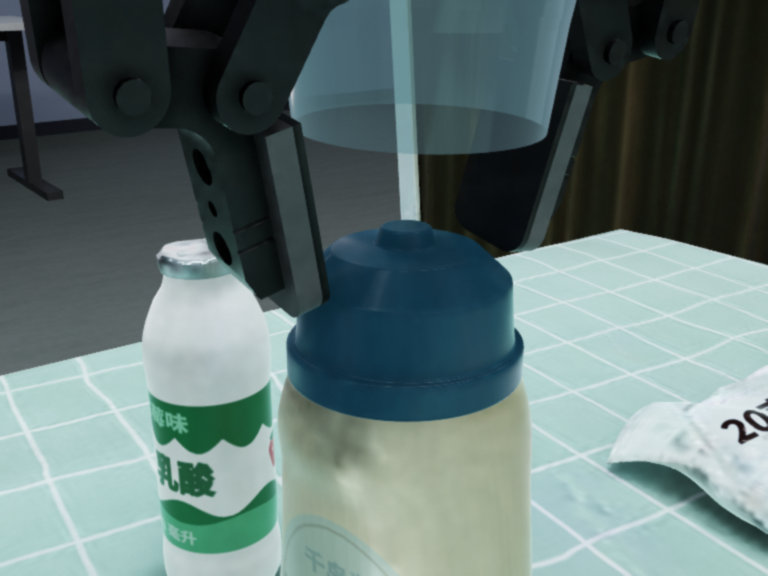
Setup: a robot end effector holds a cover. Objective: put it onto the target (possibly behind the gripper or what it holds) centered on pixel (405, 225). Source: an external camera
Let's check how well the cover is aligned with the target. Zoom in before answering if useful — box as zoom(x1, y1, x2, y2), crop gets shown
zoom(240, 0, 610, 370)
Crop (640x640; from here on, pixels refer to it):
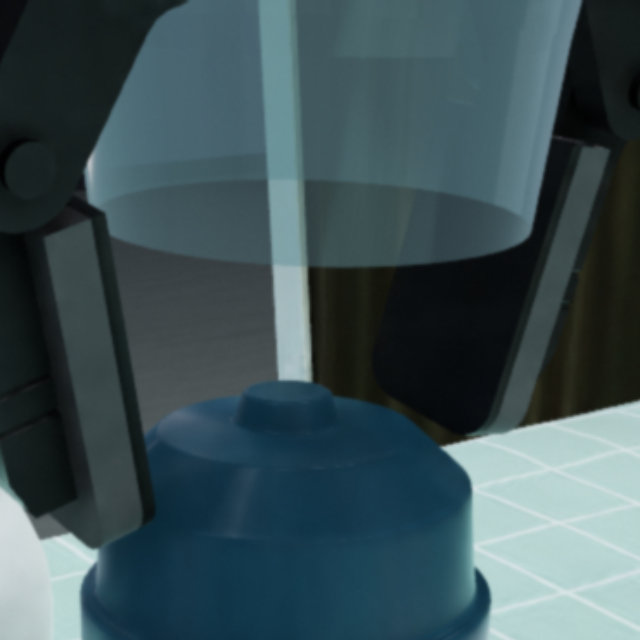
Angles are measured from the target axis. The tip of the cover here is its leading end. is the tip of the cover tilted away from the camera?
yes
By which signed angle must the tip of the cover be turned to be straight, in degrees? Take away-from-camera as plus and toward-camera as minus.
-2°
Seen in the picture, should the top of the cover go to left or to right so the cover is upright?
left
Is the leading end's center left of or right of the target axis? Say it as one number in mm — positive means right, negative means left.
+2.6
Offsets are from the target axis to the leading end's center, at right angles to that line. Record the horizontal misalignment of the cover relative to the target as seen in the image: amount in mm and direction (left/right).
2.6 mm right
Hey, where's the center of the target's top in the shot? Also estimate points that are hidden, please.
[285, 390]
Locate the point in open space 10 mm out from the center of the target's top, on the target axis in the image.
[285, 303]
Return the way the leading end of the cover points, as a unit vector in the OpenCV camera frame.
[-0.02, 0.93, 0.37]
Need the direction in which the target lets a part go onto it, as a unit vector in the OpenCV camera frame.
[0.01, 0.94, 0.33]
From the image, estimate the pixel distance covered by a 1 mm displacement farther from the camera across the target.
2.4
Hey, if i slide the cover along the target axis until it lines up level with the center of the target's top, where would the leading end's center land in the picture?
[308, 391]
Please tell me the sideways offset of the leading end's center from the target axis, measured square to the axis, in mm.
2.7
